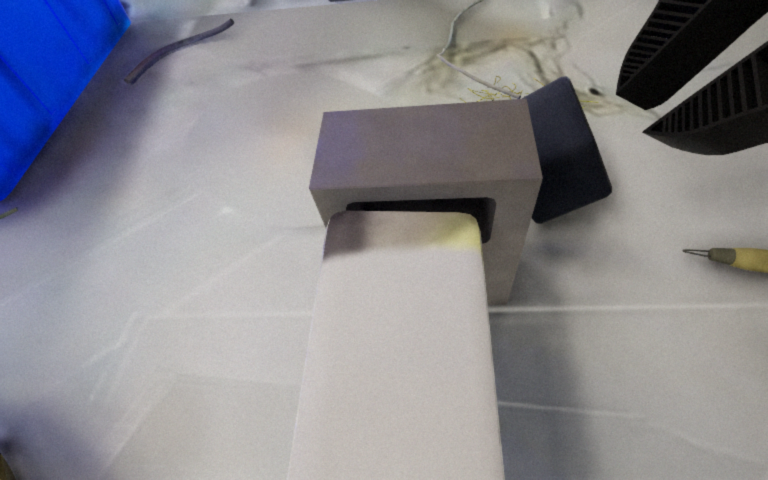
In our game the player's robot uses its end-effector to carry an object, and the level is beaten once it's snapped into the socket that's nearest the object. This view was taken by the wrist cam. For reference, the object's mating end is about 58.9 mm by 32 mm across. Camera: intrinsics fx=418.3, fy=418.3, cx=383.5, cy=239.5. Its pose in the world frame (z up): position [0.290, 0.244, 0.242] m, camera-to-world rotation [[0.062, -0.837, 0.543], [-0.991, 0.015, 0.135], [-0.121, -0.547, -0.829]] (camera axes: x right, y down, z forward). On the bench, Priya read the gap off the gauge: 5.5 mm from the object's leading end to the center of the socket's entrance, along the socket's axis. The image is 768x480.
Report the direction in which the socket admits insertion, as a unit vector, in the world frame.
[1.00, 0.01, 0.00]

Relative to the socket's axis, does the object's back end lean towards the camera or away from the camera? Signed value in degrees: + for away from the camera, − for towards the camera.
-1

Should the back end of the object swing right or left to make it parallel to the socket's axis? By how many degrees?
0 degrees

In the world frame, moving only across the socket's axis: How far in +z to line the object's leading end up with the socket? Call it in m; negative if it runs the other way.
-0.0039

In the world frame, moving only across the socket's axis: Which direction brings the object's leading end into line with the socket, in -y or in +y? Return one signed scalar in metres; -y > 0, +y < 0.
0.0071
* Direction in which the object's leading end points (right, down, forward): [0.04, -0.83, 0.55]

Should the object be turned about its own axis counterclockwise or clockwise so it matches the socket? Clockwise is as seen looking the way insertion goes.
Counterclockwise

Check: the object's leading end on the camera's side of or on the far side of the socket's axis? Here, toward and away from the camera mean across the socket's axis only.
Camera's side

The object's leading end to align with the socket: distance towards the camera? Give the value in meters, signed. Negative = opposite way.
-0.0033
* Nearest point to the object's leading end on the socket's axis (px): (420, 235)
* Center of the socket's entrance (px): (420, 224)
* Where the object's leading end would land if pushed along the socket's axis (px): (403, 219)
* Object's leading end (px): (402, 230)

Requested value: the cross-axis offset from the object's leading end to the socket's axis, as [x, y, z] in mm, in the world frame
[0.1, -7.1, -3.9]

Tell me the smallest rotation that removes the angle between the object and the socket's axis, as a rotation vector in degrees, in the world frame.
[0, -1, -1]
